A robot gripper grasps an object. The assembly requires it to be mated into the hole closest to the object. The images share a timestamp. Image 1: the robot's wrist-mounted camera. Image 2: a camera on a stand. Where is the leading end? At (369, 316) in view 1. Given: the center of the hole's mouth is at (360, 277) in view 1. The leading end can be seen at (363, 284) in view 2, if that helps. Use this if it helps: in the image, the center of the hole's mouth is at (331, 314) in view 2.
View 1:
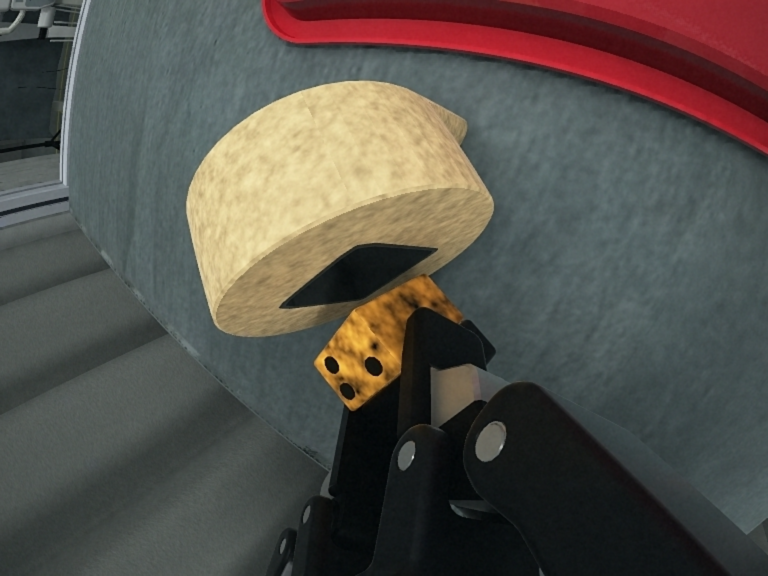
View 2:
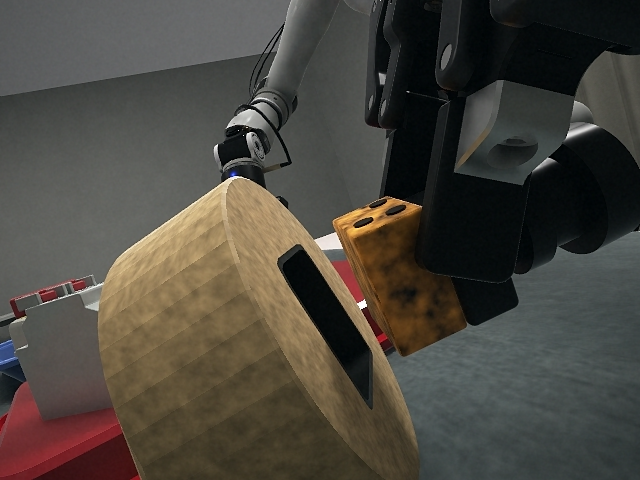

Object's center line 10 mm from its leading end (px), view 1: (391, 343)
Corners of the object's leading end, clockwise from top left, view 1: (352, 308), (425, 270), (380, 322), (311, 363)
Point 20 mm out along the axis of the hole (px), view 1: (387, 338)
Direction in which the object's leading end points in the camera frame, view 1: [-0.64, -0.74, 0.21]
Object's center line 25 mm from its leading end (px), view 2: (447, 245)
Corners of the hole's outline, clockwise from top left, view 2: (278, 267), (302, 246), (369, 349), (368, 403)
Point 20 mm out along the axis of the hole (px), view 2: (394, 276)
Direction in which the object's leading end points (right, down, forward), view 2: [-0.91, 0.41, -0.06]
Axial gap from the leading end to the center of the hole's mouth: 12.1 mm
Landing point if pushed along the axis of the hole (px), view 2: (325, 307)
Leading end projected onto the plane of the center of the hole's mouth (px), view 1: (353, 279)
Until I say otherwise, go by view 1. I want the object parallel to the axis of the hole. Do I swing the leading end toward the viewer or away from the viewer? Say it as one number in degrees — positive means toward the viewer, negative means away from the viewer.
0.4
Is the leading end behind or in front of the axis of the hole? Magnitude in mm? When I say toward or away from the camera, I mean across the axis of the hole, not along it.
1.5 mm in front
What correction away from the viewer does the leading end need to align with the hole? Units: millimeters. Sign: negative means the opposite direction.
1.5
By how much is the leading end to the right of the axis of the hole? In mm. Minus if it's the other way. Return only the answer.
-2.3
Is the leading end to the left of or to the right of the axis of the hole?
Left
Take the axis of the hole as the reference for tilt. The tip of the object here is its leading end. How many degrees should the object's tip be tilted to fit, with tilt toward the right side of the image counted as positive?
15.9°
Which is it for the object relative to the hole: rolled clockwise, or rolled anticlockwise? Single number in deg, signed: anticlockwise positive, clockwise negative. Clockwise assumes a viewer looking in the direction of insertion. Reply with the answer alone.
10.7
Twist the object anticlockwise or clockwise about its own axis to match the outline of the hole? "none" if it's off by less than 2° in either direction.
Clockwise
